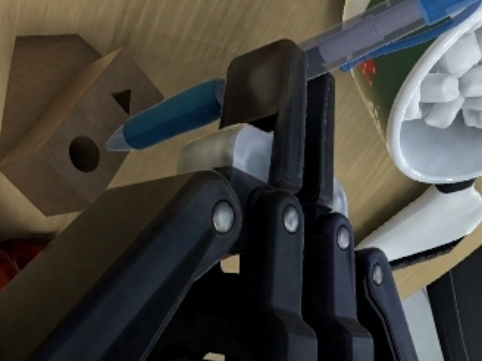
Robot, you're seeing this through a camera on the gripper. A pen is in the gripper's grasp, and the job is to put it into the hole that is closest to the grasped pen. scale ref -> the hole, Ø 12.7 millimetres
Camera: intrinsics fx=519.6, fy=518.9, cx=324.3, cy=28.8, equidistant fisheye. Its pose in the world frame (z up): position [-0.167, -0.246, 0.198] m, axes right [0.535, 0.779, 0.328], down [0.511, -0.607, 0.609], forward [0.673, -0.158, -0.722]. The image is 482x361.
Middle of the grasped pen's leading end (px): (106, 147)
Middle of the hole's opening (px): (84, 154)
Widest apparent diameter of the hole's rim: 38 px
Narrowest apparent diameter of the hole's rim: 29 px
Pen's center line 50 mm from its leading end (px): (218, 97)
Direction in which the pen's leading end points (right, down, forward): [-0.85, 0.40, 0.34]
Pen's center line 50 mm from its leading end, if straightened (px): (214, 111)

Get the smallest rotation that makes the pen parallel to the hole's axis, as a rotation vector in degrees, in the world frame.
[6, 0, 1]

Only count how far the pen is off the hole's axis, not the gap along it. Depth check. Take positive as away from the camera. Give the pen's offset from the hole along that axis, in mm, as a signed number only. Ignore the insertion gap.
+4.4

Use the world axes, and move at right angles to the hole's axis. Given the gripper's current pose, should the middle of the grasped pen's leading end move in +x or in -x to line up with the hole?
-x

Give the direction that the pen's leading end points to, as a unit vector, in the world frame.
[-0.02, -0.96, -0.28]

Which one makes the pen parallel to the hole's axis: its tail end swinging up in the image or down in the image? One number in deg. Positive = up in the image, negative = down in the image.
-3.9

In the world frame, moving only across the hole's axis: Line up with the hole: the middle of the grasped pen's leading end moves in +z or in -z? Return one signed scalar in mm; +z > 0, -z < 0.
2.3

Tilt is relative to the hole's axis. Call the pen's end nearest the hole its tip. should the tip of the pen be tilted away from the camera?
yes
